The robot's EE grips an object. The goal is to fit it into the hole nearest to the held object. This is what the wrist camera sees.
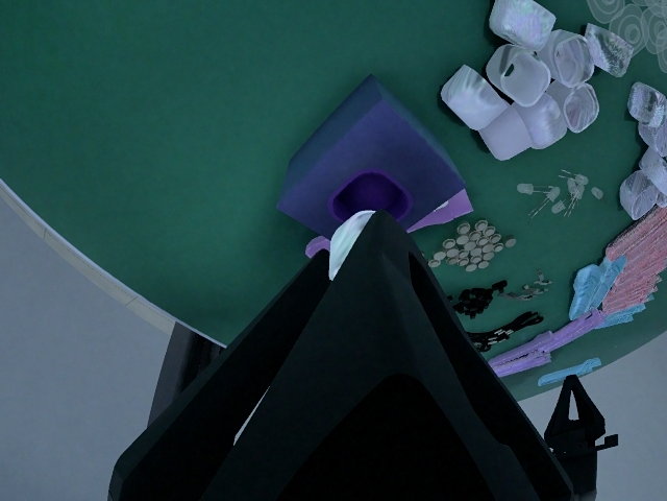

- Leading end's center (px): (366, 232)
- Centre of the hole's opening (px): (370, 205)
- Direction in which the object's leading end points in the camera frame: [0.01, -0.73, 0.68]
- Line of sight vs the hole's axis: 38°
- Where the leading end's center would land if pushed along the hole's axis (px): (364, 206)

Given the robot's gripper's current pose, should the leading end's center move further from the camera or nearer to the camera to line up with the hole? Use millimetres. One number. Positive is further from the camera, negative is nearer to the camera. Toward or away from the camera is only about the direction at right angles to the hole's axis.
0
